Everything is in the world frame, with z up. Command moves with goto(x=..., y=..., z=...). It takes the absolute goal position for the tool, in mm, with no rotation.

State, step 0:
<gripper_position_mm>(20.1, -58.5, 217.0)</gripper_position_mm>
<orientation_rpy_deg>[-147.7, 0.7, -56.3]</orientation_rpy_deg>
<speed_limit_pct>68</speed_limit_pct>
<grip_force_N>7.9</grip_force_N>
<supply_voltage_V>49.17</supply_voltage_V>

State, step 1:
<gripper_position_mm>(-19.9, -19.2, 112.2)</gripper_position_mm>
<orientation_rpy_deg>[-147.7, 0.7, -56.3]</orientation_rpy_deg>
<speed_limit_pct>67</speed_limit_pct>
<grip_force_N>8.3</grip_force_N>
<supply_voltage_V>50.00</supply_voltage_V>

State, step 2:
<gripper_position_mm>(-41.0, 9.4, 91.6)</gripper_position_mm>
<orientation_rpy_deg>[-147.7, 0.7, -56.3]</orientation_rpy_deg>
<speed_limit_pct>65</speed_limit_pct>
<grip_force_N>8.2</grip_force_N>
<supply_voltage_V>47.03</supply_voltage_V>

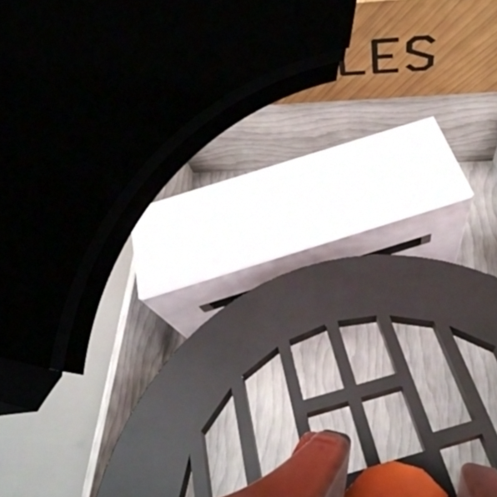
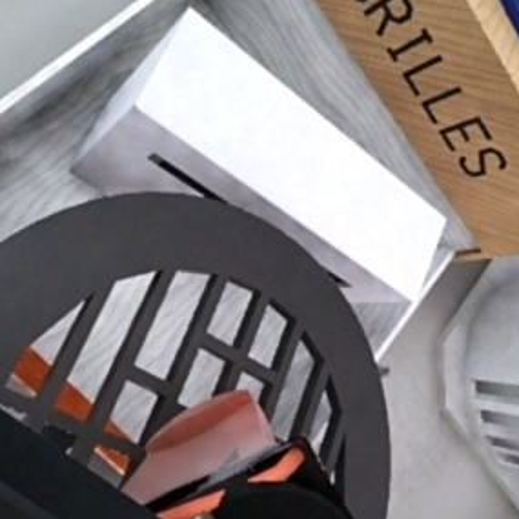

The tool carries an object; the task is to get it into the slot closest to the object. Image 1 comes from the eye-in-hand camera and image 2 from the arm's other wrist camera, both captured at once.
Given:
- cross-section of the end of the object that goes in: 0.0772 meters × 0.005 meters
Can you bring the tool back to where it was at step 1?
goto(x=-19.9, y=-19.2, z=112.2)
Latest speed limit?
65%
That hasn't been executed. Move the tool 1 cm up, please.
goto(x=-41.0, y=9.4, z=101.6)
